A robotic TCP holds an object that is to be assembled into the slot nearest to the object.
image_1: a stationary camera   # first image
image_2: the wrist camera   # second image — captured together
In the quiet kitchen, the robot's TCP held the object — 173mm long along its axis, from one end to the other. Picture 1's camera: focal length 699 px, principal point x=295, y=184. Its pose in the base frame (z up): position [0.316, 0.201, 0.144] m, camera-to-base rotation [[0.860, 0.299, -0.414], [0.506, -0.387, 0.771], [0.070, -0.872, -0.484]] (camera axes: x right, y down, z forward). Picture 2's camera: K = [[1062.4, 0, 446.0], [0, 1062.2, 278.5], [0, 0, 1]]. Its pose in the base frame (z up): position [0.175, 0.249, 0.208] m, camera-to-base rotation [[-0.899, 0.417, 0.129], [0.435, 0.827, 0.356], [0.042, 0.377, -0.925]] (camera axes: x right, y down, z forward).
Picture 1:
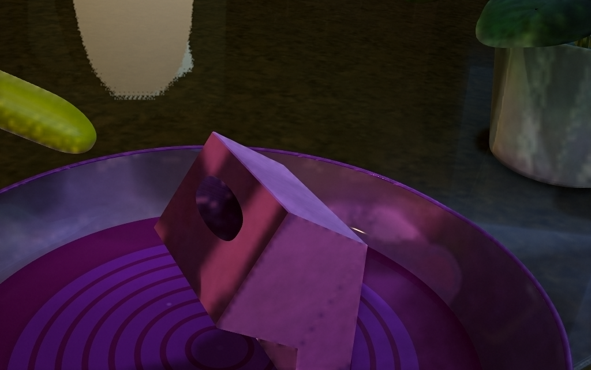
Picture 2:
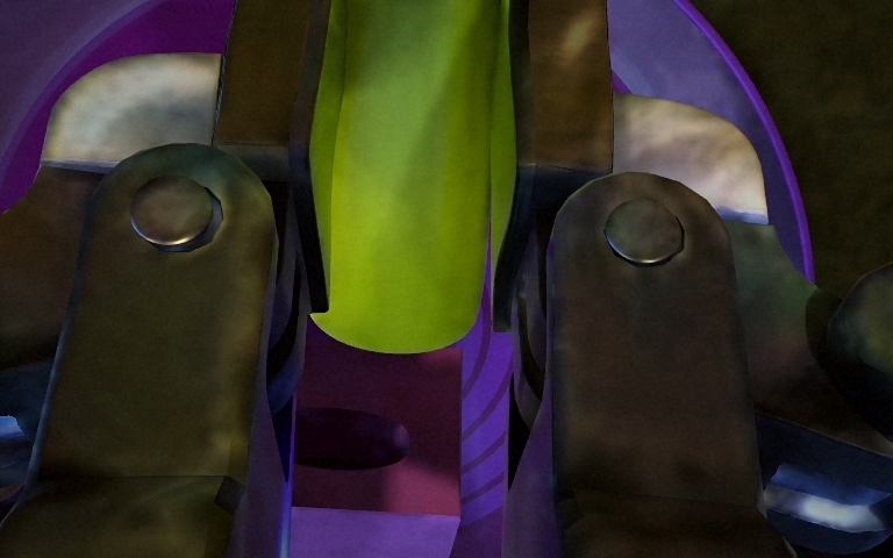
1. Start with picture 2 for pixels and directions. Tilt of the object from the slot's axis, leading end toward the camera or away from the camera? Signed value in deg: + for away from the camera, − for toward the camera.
0
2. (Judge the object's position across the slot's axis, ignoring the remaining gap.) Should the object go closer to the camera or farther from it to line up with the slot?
Farther
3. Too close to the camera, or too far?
Too close.
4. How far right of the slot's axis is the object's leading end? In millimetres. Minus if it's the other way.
+7
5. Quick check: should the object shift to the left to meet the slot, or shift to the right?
It should shift to the left.
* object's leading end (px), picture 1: x=92, y=136
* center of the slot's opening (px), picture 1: x=218, y=207
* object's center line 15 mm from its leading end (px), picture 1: x=31, y=111
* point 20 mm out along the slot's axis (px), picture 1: x=153, y=181
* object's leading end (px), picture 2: x=389, y=343
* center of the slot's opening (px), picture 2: x=334, y=438
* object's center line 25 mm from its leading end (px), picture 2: x=400, y=235
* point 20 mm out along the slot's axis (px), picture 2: x=336, y=379
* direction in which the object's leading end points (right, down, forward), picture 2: [-0.09, 0.58, 0.81]
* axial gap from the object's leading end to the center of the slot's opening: 36 mm
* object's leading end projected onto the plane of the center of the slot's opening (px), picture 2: x=377, y=453
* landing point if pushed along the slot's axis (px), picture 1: x=212, y=186
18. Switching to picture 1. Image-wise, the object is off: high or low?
High
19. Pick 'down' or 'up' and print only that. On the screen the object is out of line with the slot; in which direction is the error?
up
